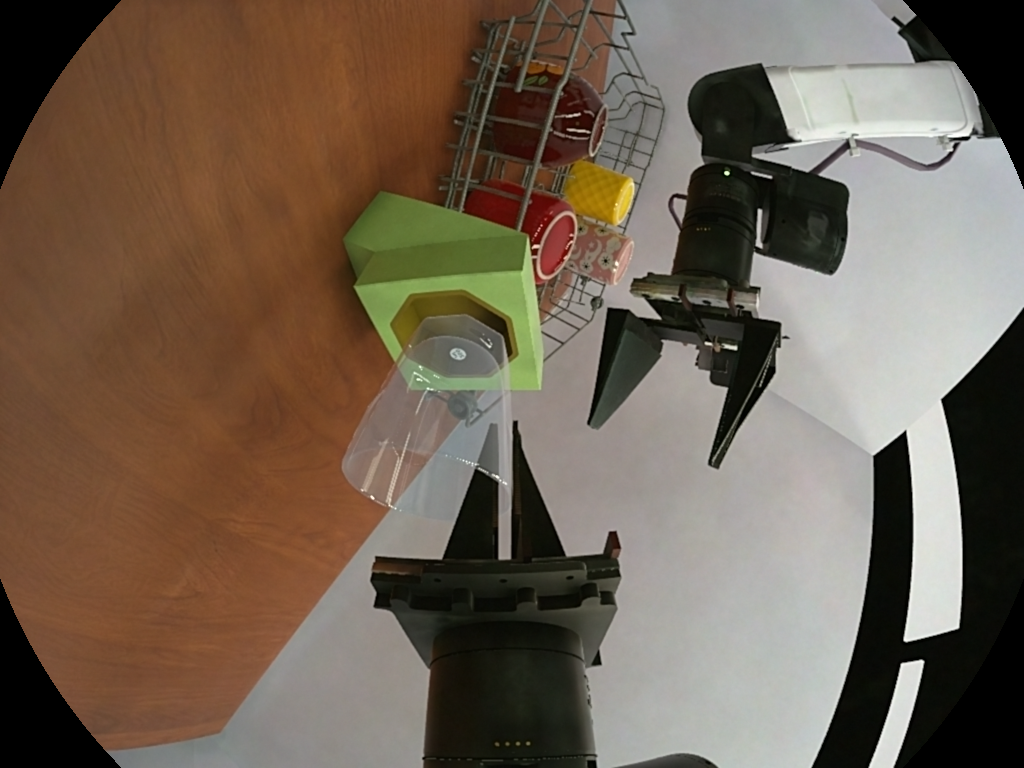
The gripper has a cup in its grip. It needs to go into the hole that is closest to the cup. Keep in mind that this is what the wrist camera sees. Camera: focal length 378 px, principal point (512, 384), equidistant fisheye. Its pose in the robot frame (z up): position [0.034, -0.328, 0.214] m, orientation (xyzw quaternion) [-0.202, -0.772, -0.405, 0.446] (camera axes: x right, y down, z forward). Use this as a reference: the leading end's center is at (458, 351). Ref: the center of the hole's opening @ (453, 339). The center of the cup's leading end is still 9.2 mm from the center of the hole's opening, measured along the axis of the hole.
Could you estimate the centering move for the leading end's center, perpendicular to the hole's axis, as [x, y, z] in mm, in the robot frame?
[2.1, -0.8, -4.3]
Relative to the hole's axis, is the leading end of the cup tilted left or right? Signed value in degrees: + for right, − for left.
0
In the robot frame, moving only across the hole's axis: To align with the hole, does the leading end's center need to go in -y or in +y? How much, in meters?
-y, 0.0008 m
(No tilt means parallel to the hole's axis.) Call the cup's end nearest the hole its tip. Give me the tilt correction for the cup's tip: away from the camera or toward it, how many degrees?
Toward the camera, 4°
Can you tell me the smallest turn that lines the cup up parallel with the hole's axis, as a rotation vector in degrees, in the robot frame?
[-2, 1, 3]
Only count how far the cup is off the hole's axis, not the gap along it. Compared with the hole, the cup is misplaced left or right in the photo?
Right
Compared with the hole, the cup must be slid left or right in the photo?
Left
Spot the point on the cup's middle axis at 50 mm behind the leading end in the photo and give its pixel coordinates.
(442, 418)
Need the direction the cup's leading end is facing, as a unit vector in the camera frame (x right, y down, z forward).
[0.08, -0.76, 0.64]
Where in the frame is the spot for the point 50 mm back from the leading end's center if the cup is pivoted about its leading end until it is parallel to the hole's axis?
(441, 421)
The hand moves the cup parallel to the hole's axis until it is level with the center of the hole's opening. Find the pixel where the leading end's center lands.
(461, 341)
